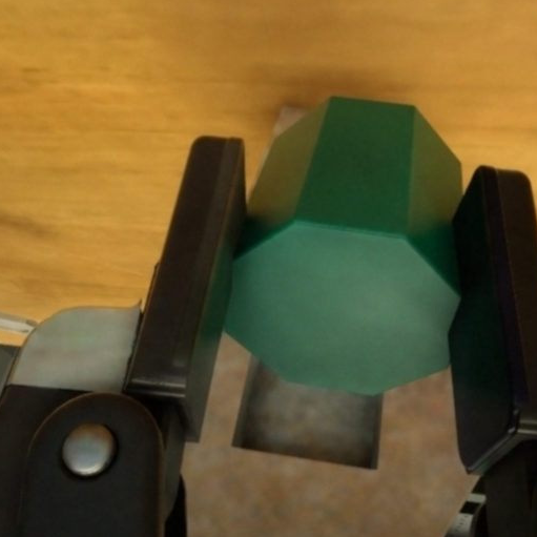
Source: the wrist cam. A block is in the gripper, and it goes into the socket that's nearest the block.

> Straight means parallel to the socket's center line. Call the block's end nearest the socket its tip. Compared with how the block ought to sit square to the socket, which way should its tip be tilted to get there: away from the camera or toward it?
Away from the camera
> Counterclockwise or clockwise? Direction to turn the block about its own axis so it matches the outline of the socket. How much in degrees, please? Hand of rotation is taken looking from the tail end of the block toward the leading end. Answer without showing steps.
1 degree counterclockwise
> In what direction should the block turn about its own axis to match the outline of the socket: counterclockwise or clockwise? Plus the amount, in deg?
1 degree counterclockwise
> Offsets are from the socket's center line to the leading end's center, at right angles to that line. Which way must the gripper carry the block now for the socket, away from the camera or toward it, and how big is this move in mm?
Away from the camera, 3.8 mm.
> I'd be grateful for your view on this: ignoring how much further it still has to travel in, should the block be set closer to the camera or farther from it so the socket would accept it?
farther
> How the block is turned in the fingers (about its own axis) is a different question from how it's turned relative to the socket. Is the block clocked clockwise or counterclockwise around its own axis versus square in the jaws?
clockwise
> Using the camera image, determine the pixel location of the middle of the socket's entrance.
(314, 385)
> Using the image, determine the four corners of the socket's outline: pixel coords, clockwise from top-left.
(260, 311), (389, 330), (377, 470), (230, 446)
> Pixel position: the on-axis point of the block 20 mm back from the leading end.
(351, 235)
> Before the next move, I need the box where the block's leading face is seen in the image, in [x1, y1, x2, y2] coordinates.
[278, 243, 393, 399]
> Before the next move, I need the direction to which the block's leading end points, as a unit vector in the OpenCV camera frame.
[-0.05, 0.77, 0.64]
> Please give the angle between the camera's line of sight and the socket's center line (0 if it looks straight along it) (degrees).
18
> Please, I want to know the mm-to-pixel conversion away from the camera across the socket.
3.4
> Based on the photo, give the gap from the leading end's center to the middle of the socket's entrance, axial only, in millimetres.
60.5
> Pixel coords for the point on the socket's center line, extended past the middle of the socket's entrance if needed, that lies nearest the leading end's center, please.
(320, 291)
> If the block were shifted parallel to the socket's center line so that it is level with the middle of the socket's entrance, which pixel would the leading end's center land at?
(329, 400)
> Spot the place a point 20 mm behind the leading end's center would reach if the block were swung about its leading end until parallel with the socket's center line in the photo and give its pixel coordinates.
(349, 261)
